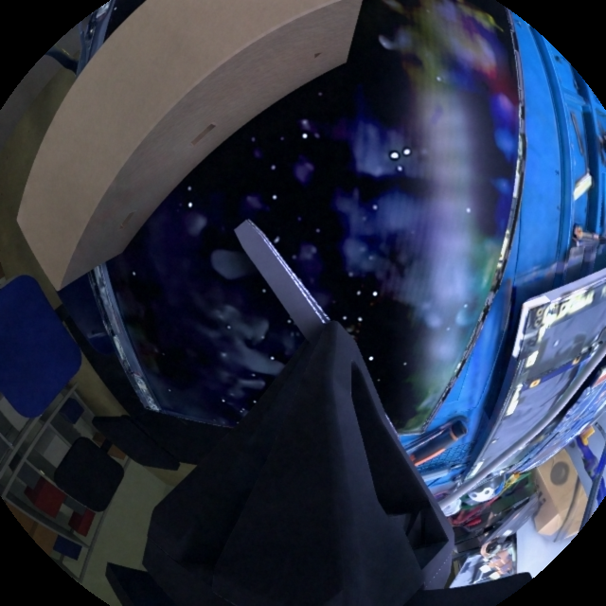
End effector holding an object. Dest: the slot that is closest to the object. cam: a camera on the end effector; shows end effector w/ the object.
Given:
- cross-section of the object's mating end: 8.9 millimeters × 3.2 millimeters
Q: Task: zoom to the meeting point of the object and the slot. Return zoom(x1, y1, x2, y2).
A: zoom(20, 70, 280, 330)
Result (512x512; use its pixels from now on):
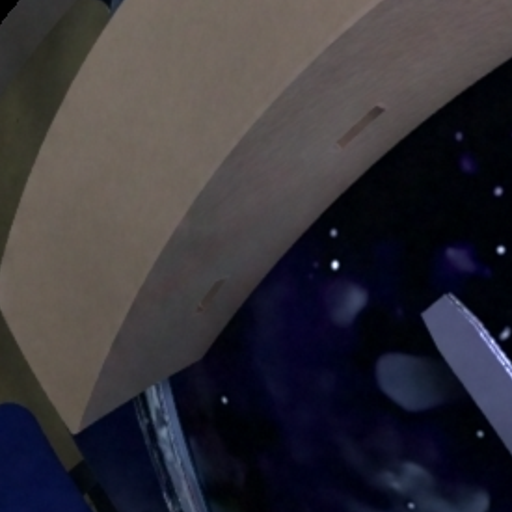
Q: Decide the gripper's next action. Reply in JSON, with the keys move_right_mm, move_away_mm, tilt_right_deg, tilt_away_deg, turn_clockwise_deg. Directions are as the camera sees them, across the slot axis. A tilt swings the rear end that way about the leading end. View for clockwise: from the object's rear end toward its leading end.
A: {"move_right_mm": 7.0, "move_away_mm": -4.2, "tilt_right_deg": 1, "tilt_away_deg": 5, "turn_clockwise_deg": 10}
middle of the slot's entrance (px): [357, 128]
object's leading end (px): [435, 303]
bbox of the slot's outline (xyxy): [329, 105, 386, 150]
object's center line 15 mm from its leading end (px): [490, 379]
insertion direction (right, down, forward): [-0.57, -0.74, -0.36]
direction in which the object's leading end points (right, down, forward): [-0.56, -0.77, -0.29]
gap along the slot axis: 30.0 mm
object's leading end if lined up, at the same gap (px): [472, 275]
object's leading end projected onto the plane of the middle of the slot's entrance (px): [327, 163]
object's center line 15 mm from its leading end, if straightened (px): [492, 377]
